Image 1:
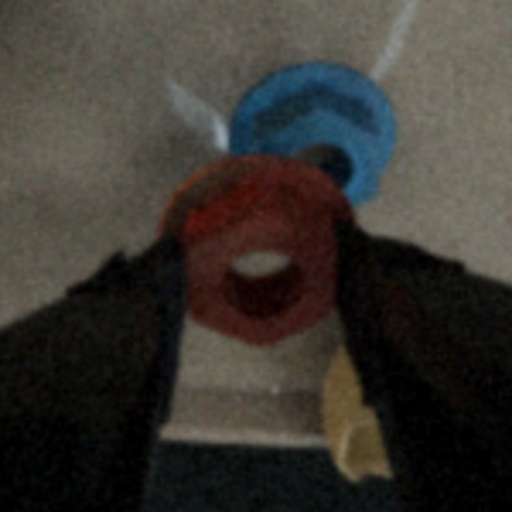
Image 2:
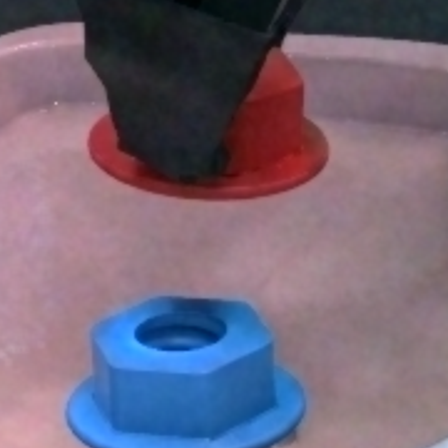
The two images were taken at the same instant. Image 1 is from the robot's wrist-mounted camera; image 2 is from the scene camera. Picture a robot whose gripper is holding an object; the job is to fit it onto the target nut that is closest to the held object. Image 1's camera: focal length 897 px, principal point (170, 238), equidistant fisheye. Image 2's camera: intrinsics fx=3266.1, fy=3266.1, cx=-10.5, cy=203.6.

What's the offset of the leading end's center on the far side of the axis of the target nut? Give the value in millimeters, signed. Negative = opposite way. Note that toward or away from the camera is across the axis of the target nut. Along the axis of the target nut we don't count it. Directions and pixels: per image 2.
12
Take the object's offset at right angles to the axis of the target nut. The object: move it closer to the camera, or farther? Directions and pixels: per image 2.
Closer
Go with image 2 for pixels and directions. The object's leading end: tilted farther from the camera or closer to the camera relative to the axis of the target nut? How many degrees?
1.7° farther
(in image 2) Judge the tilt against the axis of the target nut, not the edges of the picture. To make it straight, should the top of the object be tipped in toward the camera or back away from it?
It should be tipped 1.7 degrees back away from the camera.
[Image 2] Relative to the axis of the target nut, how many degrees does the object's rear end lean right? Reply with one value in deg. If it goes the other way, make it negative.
5.3
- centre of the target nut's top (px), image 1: (319, 171)
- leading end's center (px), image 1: (257, 239)
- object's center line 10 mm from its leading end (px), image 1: (261, 274)
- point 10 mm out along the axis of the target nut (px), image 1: (325, 203)
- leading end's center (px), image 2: (207, 153)
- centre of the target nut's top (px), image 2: (180, 330)
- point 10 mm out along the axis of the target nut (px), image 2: (176, 266)
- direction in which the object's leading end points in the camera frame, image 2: [-0.01, 0.91, 0.42]
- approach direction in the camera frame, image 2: [0.08, 0.92, 0.39]
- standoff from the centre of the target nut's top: 22 mm
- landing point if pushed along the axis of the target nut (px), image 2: (216, 292)
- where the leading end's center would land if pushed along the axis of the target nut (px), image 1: (250, 167)
